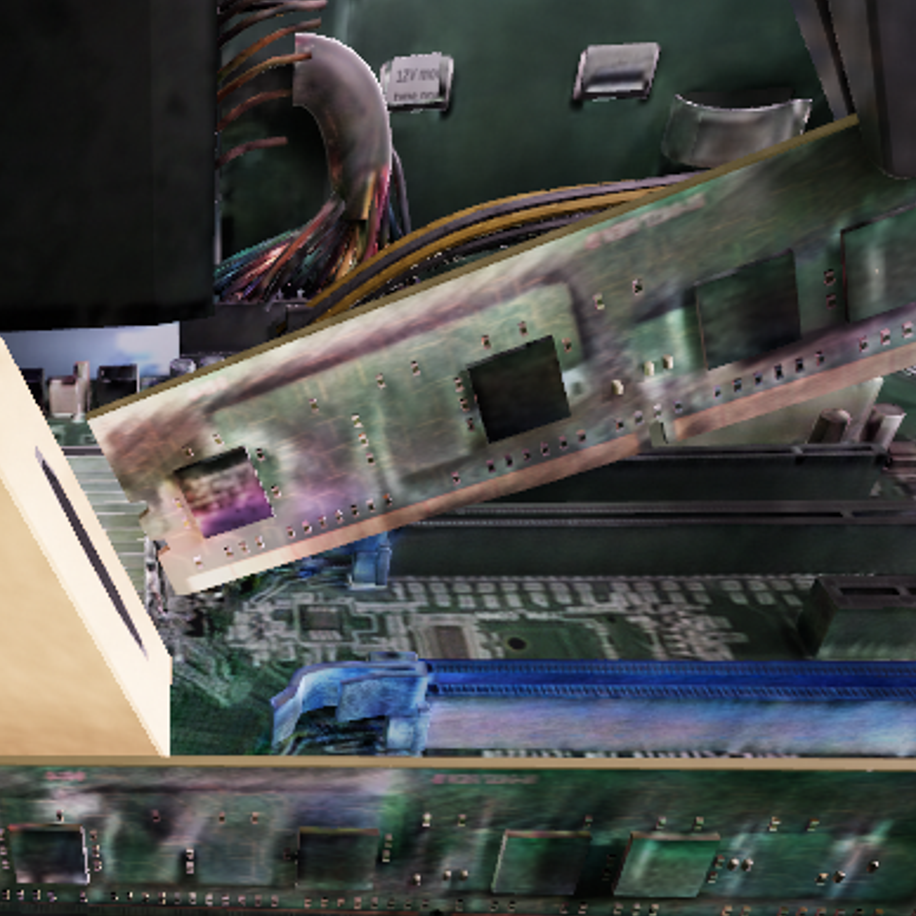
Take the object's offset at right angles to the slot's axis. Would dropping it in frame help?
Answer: Yes
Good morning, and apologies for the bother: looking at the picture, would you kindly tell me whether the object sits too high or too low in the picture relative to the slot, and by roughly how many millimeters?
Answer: Too high, by 4.6 mm
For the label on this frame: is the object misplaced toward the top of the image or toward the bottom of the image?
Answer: Top
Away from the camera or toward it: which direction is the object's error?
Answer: Away from the camera.
